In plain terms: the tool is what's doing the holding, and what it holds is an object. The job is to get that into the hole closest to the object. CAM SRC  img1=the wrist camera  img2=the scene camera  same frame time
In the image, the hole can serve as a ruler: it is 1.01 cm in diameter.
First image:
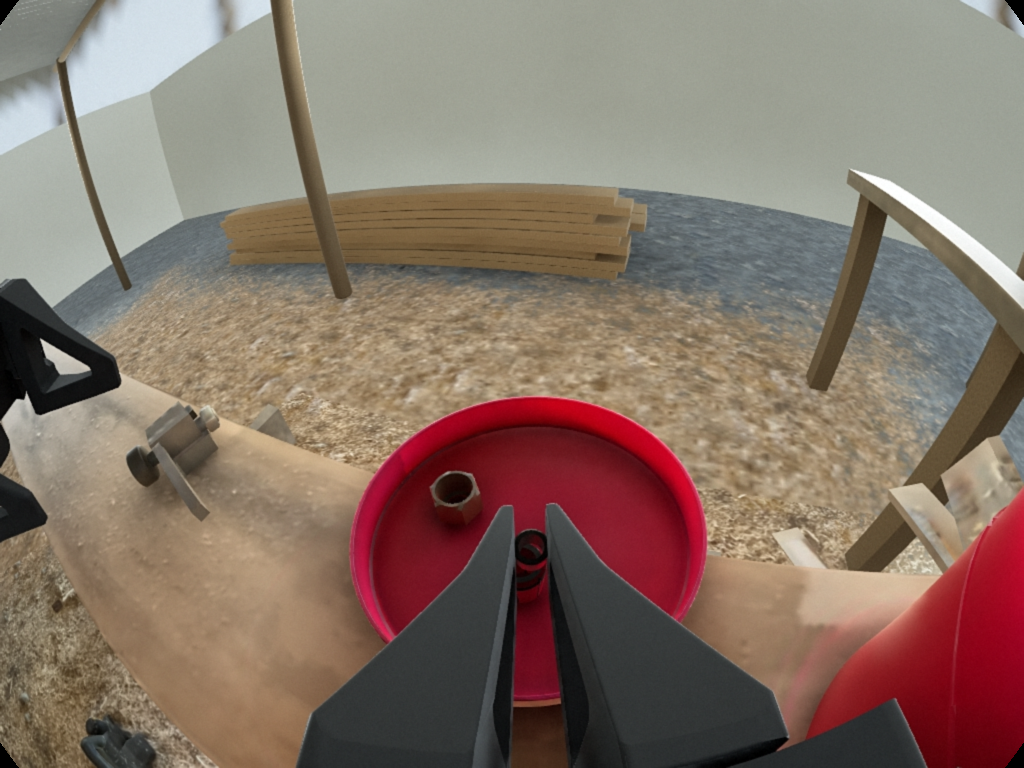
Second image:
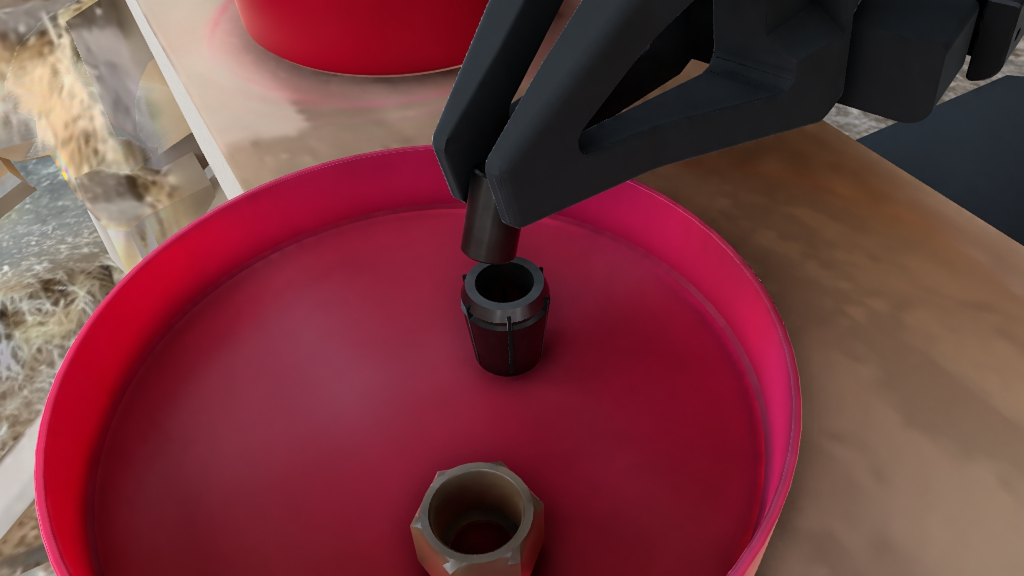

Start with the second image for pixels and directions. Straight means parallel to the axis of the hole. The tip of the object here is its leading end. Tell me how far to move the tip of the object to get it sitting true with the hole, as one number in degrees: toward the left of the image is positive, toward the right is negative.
-12°
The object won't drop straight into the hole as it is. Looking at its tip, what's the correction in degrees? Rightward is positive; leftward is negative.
+12°
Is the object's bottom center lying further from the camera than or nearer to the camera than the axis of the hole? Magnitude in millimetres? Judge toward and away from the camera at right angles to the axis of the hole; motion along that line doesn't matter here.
further, 3 mm
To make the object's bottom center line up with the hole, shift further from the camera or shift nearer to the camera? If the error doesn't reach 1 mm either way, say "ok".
nearer
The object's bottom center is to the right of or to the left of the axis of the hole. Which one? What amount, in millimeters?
left, 2 mm
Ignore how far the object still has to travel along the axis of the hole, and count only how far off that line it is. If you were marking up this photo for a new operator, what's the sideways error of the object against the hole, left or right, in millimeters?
Left, 2 mm
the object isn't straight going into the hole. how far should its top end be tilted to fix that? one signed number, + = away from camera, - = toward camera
-16°
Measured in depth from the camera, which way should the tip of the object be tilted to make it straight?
Away from the camera
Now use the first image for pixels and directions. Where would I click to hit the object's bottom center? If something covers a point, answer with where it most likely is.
x=531, y=554
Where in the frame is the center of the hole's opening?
x=519, y=562
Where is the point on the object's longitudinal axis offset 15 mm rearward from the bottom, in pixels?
x=531, y=546
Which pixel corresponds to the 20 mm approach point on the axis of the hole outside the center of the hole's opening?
x=515, y=527
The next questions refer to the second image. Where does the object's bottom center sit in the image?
x=488, y=252
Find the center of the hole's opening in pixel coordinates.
x=504, y=281
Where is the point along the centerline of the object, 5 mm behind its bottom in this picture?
x=492, y=225
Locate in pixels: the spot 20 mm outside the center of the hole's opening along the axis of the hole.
x=498, y=188
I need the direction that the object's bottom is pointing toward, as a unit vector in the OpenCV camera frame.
[-0.16, 0.87, 0.46]
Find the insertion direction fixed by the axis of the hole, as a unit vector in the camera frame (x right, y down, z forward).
[0.04, 0.72, 0.69]
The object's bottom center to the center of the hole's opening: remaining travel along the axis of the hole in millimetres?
5 mm
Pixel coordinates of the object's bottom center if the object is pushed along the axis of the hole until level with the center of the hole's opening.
x=489, y=272
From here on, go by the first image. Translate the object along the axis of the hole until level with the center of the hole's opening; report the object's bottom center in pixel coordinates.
x=531, y=561
